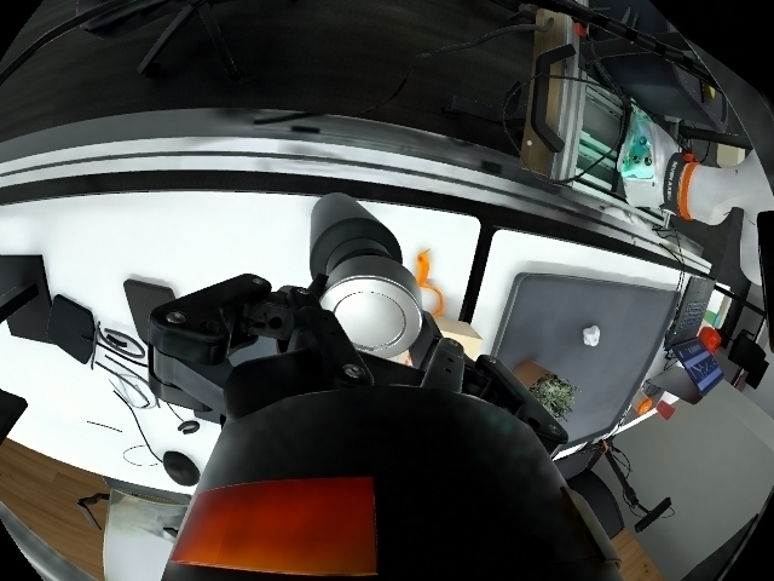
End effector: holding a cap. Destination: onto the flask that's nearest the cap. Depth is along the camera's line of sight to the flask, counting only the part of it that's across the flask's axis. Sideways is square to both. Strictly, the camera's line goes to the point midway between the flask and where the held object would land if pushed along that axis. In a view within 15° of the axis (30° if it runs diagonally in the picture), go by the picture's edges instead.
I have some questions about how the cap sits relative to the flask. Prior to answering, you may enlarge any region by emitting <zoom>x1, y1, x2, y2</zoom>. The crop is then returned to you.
<zoom>260, 210, 440, 390</zoom>
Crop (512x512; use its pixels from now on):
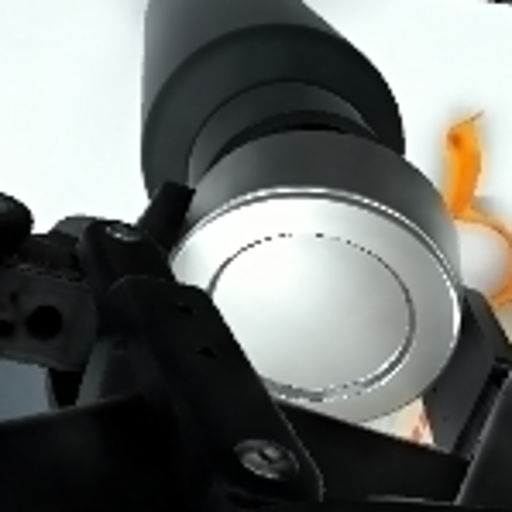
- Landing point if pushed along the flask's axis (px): (300,214)
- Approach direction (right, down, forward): [-0.23, -0.39, 0.89]
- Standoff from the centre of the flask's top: 22 mm

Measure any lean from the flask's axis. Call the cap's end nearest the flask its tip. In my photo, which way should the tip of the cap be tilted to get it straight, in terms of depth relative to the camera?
Away from the camera

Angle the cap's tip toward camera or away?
away
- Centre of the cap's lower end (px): (318,254)
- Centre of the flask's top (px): (301,215)
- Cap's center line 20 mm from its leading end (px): (309,316)
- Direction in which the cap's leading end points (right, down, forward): [0.04, -0.54, 0.84]

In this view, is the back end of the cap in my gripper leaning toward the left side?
Yes

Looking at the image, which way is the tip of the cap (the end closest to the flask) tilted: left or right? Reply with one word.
right
